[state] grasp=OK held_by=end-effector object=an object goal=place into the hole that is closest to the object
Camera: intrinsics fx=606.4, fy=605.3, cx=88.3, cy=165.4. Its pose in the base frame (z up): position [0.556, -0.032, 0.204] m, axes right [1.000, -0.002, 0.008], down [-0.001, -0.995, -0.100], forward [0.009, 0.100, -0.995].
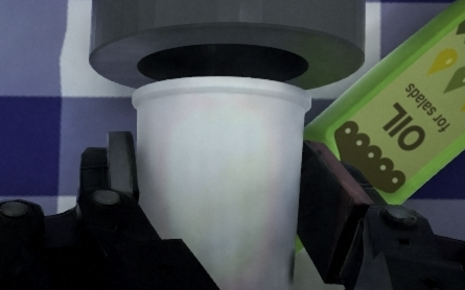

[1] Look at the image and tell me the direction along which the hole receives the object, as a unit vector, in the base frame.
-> [0.06, 1.00, 0.00]
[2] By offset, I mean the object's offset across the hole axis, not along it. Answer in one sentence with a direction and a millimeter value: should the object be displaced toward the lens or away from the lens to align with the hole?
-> It should be displaced 7.9 mm away from the lens.
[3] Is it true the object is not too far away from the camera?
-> Yes
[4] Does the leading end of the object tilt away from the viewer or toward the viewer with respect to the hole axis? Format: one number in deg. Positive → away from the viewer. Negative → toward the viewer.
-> 0
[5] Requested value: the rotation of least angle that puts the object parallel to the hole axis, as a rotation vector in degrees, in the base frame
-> [0, 0, 0]
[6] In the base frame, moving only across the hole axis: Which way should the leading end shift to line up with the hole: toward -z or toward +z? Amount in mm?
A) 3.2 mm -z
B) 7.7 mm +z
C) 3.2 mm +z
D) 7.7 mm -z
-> D
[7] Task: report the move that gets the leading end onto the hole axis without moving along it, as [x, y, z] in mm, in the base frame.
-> [1.7, -0.1, -7.7]
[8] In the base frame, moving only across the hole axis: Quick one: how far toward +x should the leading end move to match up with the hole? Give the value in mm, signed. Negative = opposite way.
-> +1.7
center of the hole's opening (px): [220, 69]
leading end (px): [219, 98]
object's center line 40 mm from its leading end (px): [213, 250]
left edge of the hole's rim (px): [137, 69]
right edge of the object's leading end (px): [310, 99]
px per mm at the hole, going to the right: 3.7
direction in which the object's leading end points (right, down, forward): [0.06, -0.99, 0.11]
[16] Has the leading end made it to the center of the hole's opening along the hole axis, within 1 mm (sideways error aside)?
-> no
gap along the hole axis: 10.1 mm
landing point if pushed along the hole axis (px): [220, 61]
